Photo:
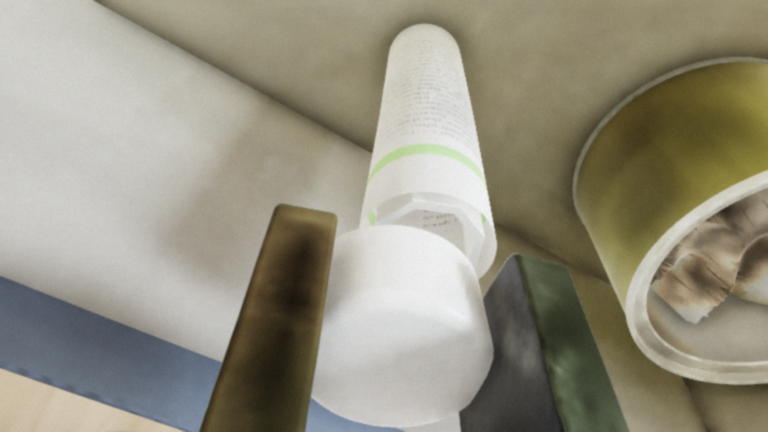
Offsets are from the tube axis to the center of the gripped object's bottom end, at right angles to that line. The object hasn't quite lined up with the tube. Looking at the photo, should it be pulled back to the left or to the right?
It should be pulled back to the right.
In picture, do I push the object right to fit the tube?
Yes
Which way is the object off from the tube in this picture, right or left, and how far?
Left, 5.1 mm
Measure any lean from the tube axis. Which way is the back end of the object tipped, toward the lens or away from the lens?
Toward the lens
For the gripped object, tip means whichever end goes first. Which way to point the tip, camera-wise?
Toward the camera.
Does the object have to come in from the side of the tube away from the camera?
No
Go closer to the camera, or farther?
Farther.
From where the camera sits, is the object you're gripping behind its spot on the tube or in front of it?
In front
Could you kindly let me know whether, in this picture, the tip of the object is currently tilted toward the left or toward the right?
The tip is tilted toward the left.
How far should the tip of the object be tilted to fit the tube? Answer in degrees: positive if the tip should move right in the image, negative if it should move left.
+3°
